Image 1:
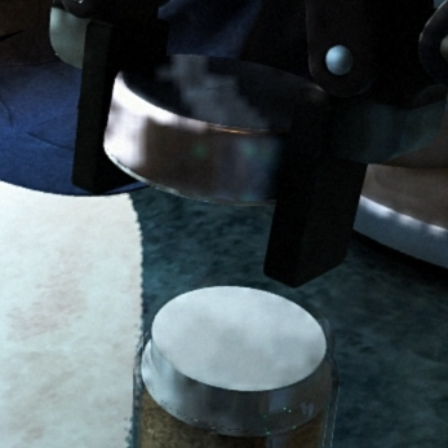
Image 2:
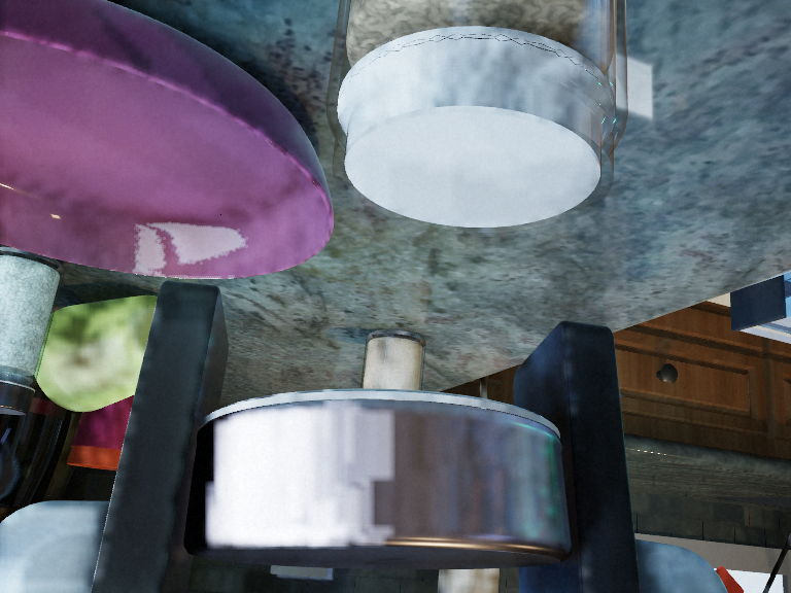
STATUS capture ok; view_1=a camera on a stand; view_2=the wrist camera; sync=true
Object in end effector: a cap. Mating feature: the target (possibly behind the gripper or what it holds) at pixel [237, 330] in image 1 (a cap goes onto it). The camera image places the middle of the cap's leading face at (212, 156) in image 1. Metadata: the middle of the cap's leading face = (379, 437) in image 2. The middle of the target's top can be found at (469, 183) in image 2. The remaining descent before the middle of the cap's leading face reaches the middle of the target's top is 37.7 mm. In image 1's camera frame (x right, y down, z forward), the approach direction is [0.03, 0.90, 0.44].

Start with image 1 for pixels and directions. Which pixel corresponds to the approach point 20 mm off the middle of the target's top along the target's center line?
(243, 249)
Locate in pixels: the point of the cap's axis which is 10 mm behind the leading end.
(221, 110)
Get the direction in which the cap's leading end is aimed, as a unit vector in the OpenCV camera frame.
[-0.10, 0.91, 0.41]
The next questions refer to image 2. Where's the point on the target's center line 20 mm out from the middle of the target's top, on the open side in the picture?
(459, 315)
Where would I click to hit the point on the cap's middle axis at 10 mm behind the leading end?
(377, 520)
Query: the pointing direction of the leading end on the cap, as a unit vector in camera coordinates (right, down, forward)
[0.01, -0.92, 0.40]
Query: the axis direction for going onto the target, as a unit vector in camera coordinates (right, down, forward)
[0.10, -0.95, 0.30]
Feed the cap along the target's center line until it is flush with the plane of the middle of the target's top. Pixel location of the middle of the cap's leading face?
(407, 170)
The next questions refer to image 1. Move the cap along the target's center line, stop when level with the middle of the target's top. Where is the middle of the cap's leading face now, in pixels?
(204, 310)
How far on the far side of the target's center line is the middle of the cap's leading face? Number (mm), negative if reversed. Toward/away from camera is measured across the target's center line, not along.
6.0
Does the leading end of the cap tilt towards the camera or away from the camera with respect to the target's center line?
towards
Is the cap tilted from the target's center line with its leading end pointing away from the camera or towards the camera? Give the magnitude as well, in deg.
4 degrees towards
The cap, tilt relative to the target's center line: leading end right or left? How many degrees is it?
7 degrees left
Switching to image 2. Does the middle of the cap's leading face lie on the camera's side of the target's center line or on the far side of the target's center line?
camera's side
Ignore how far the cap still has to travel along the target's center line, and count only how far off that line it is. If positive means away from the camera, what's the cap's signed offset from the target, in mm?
-2.6 mm
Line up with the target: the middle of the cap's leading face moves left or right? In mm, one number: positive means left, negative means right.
-9.0
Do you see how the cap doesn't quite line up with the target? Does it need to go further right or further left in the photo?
It needs to go further right.
